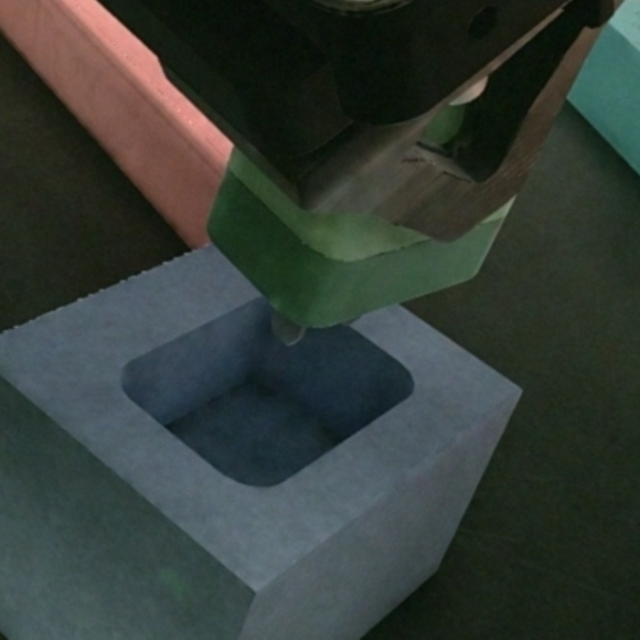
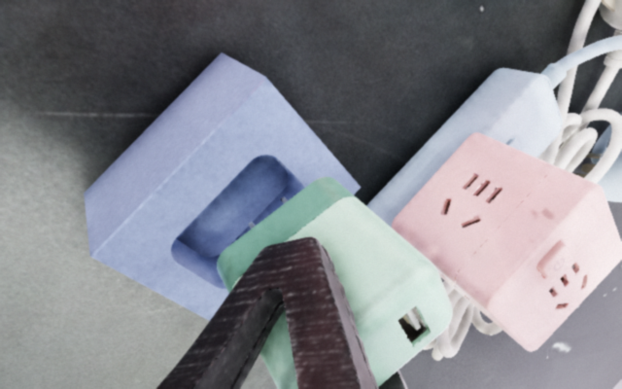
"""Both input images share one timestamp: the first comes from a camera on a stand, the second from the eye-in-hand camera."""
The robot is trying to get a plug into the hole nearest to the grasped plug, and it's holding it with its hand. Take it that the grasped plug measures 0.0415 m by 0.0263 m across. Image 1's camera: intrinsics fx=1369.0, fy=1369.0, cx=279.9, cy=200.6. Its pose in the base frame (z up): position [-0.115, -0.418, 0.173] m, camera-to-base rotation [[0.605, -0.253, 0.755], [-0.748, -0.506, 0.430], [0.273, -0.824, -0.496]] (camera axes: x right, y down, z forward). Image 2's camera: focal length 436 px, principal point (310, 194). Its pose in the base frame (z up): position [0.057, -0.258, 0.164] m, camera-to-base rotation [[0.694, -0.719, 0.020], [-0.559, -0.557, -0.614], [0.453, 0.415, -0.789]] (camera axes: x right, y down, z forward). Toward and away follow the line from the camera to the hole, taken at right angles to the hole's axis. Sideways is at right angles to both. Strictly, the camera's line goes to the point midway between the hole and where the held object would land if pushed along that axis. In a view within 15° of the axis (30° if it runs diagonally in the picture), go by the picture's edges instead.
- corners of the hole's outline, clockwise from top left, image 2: (265, 146), (319, 200), (228, 294), (161, 253)
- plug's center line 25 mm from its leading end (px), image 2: (304, 258)
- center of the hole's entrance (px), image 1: (273, 379)
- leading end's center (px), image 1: (311, 328)
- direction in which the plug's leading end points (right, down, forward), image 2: [-0.47, -0.47, 0.75]
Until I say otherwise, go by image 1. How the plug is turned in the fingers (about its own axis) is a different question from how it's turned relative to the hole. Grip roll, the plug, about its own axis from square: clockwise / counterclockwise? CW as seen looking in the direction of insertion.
clockwise
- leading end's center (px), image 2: (268, 213)
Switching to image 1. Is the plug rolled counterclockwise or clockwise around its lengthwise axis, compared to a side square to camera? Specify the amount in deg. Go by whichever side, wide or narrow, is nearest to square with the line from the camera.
34° clockwise
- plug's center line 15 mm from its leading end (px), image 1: (342, 255)
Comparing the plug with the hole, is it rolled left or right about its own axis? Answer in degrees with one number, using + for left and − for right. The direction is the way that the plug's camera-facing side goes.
10
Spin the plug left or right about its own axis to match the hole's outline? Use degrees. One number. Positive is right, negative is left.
10
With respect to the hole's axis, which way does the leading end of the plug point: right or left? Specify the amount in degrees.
2° left
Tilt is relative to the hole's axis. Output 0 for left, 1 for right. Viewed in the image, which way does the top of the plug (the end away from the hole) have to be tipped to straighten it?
0
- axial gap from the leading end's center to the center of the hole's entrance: 6 mm
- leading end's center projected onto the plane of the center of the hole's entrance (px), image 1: (300, 357)
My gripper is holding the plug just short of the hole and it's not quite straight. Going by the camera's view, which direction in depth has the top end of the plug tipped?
Toward the camera
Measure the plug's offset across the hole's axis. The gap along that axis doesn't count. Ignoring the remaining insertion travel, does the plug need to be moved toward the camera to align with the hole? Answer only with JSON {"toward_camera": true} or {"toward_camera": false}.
{"toward_camera": true}
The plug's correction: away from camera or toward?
Toward the camera.
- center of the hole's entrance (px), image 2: (245, 225)
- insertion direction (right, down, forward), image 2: [-0.45, -0.41, 0.79]
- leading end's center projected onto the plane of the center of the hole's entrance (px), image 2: (261, 205)
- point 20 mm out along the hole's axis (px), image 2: (268, 257)
